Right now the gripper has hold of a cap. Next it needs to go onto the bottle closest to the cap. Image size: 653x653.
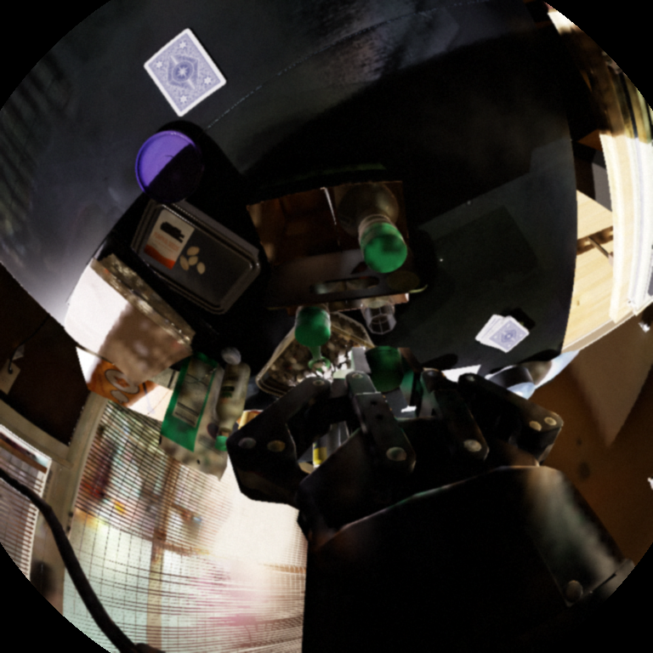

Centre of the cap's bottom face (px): [380, 358]
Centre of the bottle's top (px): [381, 324]
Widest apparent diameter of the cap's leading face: 39 px
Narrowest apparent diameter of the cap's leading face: 24 px
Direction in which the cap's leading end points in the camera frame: [0.01, -0.71, 0.70]
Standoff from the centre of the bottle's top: 28.3 mm
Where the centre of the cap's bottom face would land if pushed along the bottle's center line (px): [374, 327]
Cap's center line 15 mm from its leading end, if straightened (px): [384, 378]
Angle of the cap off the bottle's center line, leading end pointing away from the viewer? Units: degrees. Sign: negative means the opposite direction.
-0.1
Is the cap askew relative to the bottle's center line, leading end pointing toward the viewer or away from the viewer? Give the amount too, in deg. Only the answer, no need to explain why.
Toward, 0.1°
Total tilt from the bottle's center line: 1.6°
